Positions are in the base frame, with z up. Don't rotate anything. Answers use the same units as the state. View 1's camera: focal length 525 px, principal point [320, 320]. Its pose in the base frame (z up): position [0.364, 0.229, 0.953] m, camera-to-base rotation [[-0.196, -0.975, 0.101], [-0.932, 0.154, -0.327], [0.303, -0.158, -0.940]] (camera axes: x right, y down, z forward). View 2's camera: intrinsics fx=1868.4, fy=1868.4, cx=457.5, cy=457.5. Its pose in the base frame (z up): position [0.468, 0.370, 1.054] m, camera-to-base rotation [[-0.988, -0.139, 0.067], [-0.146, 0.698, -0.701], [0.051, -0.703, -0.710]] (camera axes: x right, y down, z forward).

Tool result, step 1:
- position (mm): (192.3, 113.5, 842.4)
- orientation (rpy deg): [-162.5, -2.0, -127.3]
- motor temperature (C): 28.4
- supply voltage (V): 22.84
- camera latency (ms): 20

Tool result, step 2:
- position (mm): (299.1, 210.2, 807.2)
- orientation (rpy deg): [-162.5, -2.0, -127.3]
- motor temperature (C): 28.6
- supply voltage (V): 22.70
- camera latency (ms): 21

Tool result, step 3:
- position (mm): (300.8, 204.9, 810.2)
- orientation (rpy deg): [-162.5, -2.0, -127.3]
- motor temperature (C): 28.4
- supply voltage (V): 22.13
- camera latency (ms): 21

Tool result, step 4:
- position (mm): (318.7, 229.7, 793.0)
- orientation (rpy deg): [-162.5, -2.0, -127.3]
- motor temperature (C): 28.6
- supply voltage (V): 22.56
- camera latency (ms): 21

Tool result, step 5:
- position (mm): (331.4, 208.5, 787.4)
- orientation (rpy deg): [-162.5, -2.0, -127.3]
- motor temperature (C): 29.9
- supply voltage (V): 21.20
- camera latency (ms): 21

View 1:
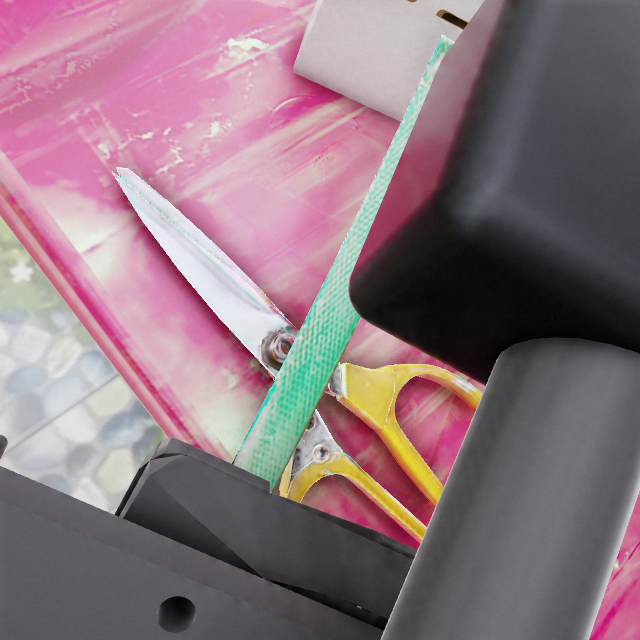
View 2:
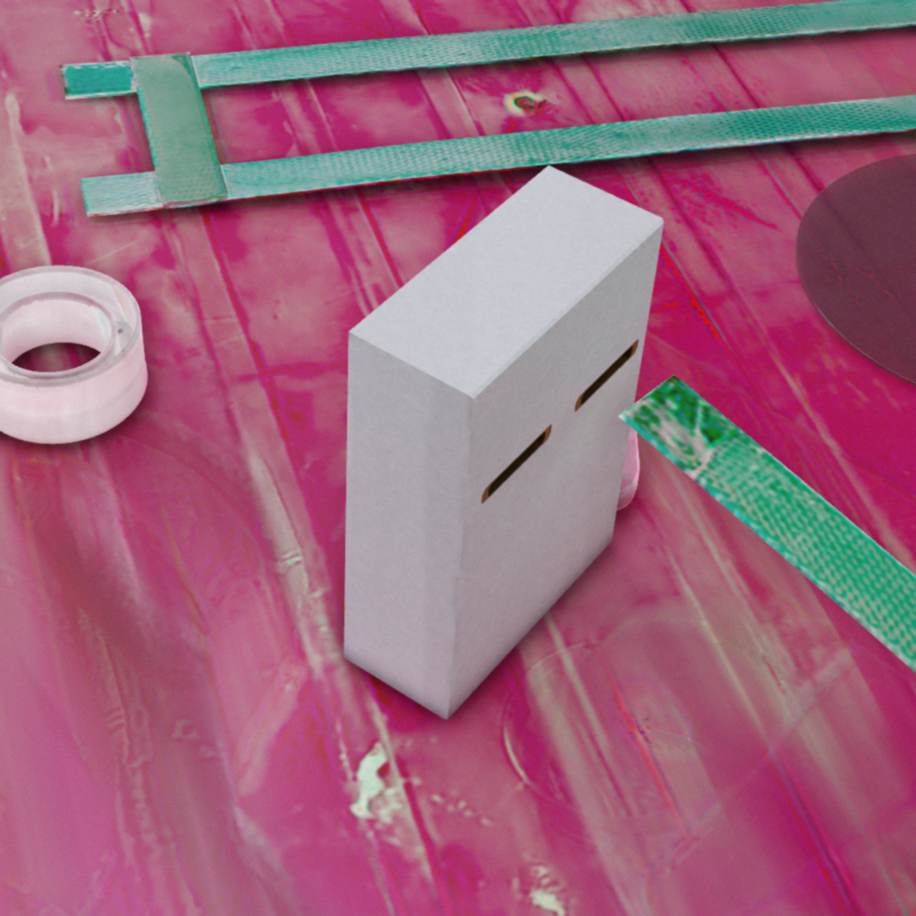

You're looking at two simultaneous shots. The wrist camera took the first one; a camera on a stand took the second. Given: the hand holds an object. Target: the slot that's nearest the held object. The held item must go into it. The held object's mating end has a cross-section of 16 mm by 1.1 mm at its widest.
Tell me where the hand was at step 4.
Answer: (318.7, 229.7, 793.0)
